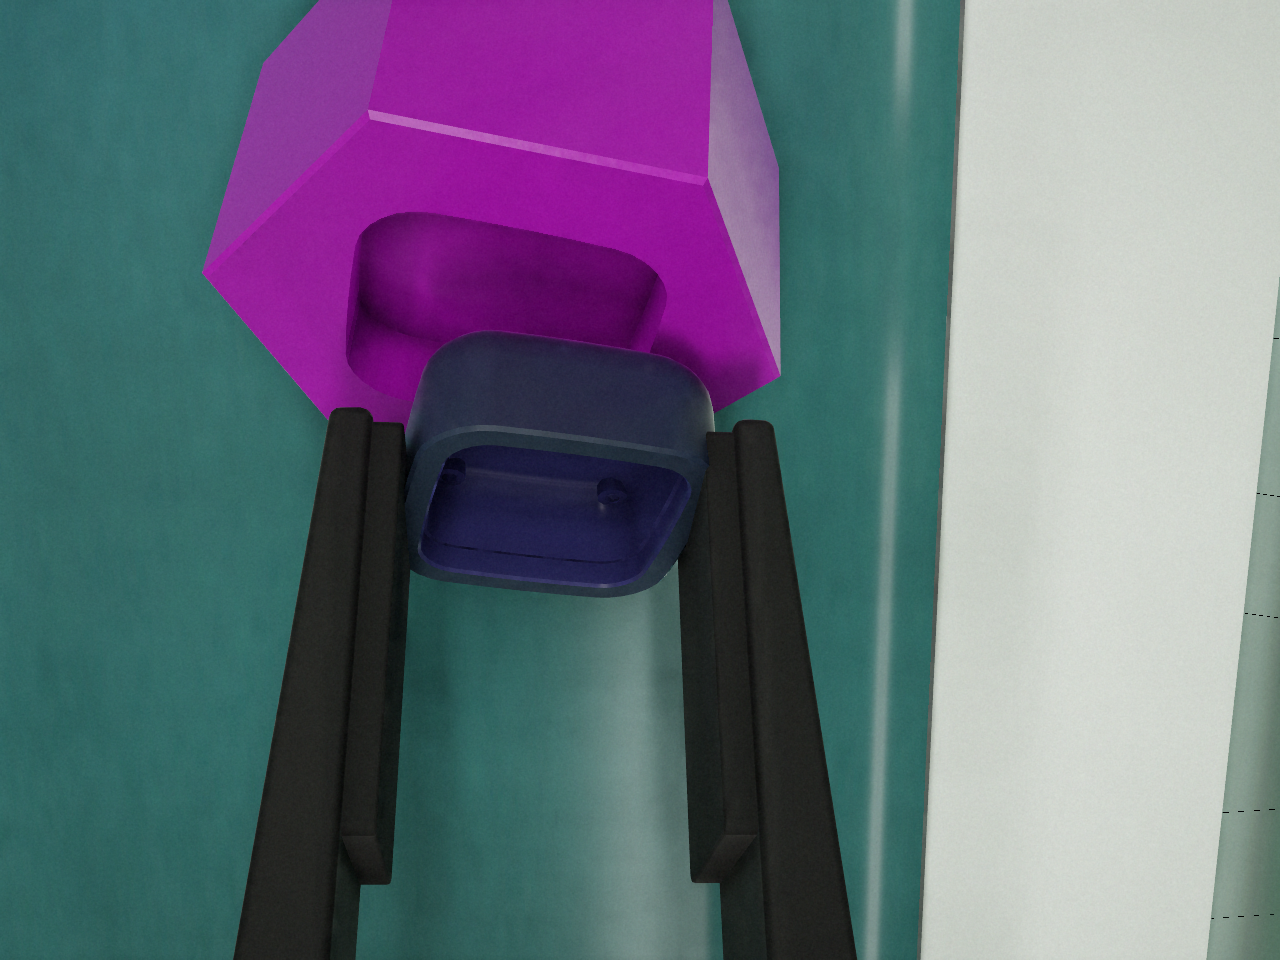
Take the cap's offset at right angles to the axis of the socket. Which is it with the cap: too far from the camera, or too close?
Too far from the camera, 8 mm.
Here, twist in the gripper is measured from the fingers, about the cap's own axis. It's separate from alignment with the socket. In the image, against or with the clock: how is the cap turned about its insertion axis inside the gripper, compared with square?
with the clock
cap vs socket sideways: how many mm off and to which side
6 mm, right
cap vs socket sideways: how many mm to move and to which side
6 mm, left
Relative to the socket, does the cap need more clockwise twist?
No.
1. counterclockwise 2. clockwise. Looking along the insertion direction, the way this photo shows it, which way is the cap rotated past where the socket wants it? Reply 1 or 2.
2
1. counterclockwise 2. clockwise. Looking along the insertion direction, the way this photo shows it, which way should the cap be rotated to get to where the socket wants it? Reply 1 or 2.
1
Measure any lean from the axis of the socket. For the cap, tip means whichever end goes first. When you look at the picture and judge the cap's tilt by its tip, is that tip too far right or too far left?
The tip is too far left.
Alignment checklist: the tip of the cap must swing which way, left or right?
right
